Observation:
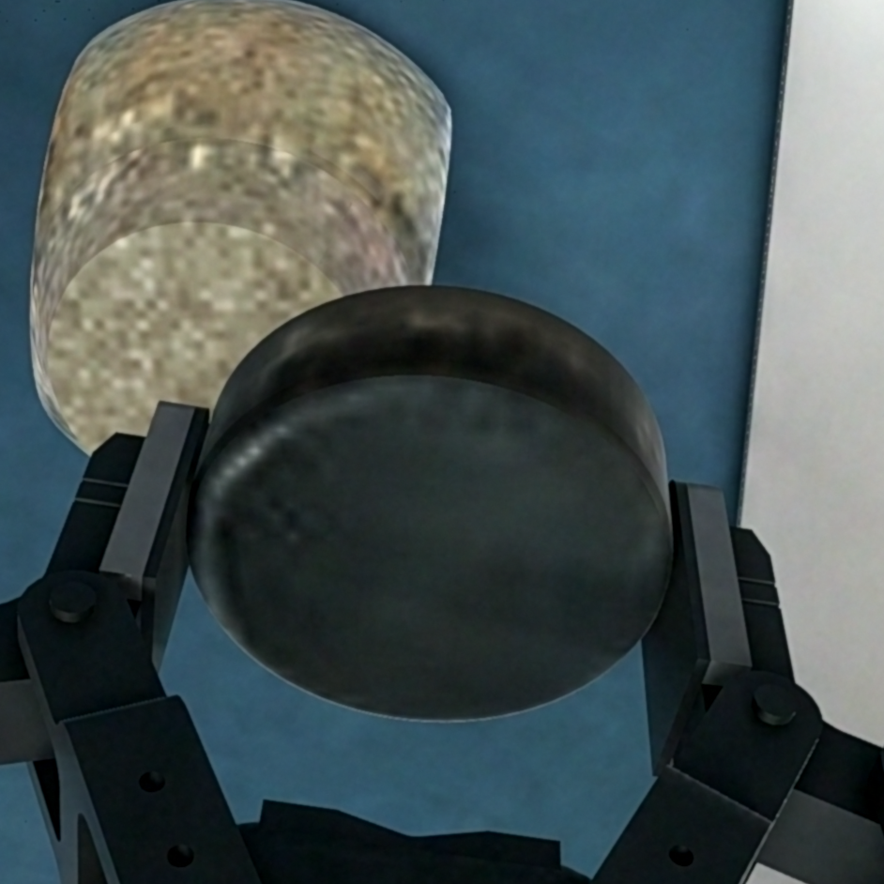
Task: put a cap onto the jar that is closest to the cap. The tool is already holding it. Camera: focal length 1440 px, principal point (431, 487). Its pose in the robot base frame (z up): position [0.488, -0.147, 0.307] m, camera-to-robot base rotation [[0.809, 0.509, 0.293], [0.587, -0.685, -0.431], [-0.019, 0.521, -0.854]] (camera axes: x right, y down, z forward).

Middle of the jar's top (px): (210, 375)
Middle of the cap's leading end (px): (434, 476)
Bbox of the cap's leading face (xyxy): [207, 284, 665, 632]
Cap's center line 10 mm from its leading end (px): (430, 523)
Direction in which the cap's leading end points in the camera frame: [0.06, -0.66, 0.75]
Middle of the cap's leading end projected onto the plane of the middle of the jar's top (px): (438, 360)
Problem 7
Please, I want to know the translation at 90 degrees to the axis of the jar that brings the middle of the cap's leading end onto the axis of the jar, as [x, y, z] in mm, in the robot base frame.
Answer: [-29.1, -25.0, 0.0]
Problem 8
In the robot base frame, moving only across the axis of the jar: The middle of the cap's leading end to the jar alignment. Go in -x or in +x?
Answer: -x
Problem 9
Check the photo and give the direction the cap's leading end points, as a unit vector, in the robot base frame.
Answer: [-0.06, 0.17, -0.98]
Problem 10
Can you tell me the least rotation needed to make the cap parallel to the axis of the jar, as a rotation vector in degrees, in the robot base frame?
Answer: [-10, -4, 0]
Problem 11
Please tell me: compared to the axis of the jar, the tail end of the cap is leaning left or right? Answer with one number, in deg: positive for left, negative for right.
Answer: 0.6
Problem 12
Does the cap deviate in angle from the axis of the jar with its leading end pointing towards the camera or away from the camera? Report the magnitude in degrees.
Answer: 10.2° towards
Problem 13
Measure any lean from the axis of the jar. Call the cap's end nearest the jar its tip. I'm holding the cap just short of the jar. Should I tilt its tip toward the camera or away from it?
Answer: Away from the camera.
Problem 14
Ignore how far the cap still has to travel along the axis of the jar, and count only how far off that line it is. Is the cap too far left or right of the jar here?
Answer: right
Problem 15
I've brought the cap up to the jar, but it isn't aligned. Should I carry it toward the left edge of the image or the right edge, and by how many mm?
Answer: The left edge, 37 mm
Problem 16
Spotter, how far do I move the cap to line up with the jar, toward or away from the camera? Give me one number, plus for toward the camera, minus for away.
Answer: -11 mm
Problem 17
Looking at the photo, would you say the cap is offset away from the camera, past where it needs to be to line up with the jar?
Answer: No
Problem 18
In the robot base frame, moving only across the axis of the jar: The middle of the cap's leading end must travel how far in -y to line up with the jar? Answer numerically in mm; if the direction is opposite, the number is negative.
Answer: 25
